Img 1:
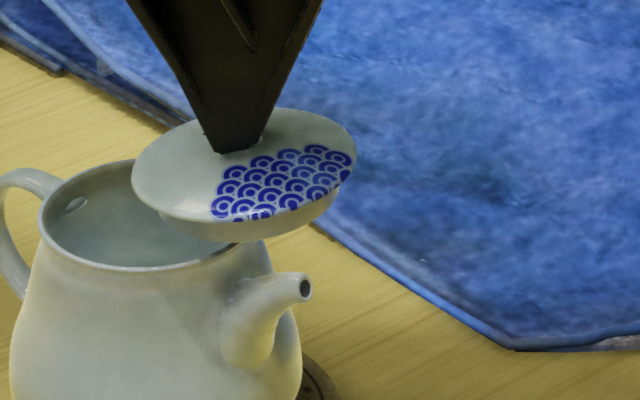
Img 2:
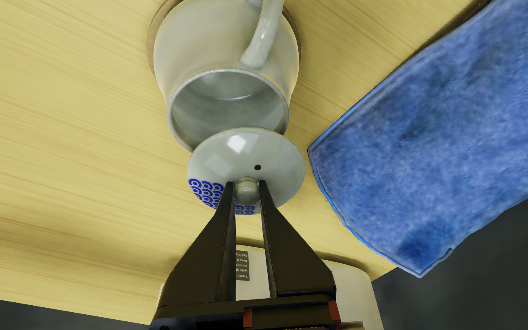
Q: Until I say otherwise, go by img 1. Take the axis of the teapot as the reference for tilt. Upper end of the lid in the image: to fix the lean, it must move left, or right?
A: right
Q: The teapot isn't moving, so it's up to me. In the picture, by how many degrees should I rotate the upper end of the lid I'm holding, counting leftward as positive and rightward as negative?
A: -6°
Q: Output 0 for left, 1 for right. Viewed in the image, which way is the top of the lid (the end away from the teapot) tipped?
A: 0
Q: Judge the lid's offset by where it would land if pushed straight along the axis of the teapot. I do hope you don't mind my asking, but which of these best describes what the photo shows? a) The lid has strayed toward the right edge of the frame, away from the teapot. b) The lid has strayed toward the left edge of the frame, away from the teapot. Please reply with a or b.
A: a
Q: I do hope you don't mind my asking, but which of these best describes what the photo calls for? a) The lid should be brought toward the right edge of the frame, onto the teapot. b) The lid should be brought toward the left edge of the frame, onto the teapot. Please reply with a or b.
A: b
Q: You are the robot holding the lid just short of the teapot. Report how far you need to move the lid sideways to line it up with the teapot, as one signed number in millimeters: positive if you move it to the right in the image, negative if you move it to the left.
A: -28 mm
